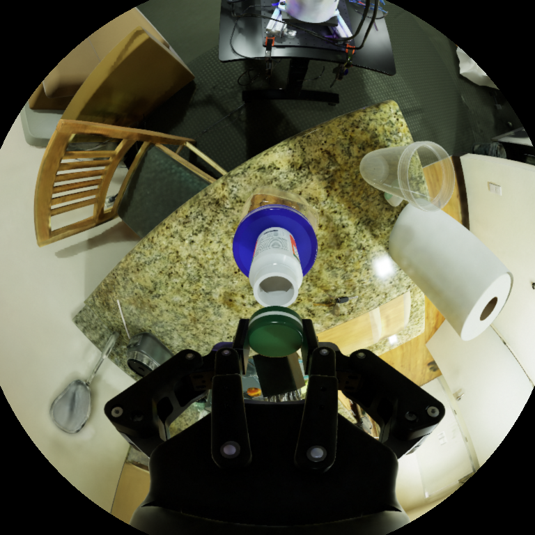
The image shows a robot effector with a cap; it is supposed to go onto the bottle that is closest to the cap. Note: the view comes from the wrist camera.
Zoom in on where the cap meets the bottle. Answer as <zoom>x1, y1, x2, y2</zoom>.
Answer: <zoom>240, 260, 340, 360</zoom>
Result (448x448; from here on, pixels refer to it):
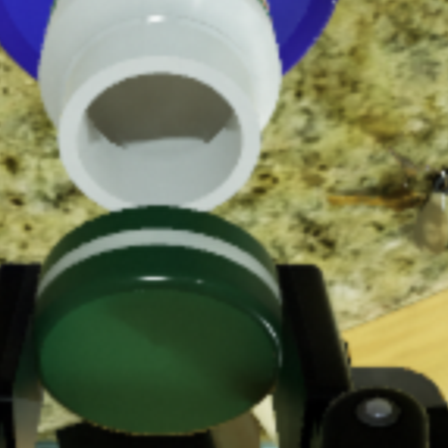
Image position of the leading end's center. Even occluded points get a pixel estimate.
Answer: [159, 295]
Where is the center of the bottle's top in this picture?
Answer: [159, 143]
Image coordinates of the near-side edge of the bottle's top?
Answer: [159, 55]
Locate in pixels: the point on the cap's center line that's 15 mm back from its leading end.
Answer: [157, 367]
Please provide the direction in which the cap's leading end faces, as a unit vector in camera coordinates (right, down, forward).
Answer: [0.05, -0.50, 0.87]
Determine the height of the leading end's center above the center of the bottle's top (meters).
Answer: 0.0346 m
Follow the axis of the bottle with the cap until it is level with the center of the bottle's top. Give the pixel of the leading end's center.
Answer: [159, 166]
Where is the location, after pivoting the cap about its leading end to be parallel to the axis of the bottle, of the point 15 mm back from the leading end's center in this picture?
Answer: [158, 366]
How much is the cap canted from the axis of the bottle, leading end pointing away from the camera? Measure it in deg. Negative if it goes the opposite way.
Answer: -2
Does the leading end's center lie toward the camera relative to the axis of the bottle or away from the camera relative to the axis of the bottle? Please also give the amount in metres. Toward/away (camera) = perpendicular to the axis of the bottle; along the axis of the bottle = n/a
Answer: Away, 0.0052 m
